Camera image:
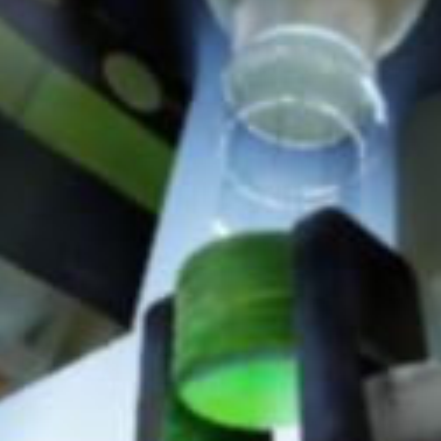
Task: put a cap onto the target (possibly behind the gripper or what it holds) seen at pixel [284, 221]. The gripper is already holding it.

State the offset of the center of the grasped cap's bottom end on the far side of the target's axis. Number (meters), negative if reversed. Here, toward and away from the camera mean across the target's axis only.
0.0099

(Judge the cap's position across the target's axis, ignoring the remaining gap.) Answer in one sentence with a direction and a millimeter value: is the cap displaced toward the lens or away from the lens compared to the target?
It is displaced 9.9 mm away from the lens.

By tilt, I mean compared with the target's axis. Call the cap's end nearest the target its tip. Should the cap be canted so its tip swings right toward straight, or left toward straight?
Right

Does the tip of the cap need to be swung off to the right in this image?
Yes.

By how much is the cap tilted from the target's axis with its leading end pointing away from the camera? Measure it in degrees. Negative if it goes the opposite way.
-3

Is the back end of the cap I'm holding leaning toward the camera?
No.
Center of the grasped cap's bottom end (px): (264, 284)
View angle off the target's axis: 47 deg
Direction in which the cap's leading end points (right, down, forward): [-0.06, -0.72, 0.69]
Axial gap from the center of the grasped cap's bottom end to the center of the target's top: 0.0035 m
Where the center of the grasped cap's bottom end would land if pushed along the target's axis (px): (267, 265)
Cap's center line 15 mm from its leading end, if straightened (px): (253, 370)
